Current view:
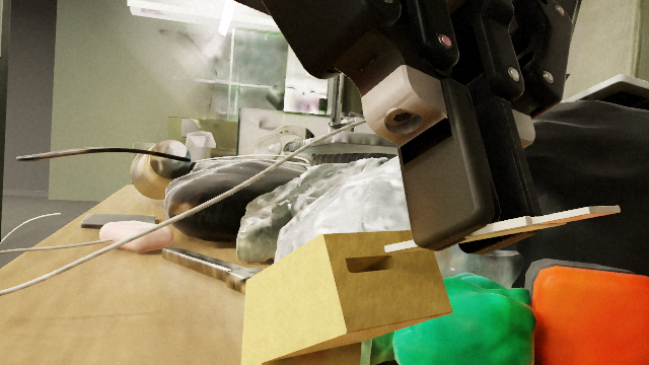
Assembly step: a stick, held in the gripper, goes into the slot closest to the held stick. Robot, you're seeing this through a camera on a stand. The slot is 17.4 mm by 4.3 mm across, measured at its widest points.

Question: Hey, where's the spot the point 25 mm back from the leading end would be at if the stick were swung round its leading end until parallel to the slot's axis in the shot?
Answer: [474, 214]
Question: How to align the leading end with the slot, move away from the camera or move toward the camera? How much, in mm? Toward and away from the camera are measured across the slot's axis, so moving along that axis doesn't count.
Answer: toward, 8.4 mm
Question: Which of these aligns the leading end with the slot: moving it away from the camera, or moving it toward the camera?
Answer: toward
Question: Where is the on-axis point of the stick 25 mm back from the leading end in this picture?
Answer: [476, 234]
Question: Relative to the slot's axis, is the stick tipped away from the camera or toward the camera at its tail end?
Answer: toward
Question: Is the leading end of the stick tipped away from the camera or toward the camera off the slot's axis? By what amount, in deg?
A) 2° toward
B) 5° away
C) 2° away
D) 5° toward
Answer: B
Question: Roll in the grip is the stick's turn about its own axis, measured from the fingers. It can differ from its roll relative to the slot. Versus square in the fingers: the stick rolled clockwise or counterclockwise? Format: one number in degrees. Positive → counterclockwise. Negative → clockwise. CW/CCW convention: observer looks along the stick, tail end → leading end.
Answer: 11
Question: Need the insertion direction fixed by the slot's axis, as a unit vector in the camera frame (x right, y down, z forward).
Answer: [-0.56, 0.42, 0.72]
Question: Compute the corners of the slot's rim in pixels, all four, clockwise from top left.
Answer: [344, 258], [391, 254], [395, 268], [348, 273]
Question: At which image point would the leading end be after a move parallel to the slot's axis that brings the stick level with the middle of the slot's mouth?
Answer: [390, 255]
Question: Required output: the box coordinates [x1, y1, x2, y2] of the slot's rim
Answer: [344, 254, 395, 273]
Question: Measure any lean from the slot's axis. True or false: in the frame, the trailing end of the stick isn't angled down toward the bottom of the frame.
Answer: False
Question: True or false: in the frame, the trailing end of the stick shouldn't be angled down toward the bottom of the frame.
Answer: True
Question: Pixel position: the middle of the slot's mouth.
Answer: [371, 263]
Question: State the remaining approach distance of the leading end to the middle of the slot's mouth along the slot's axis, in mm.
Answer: 6.1 mm
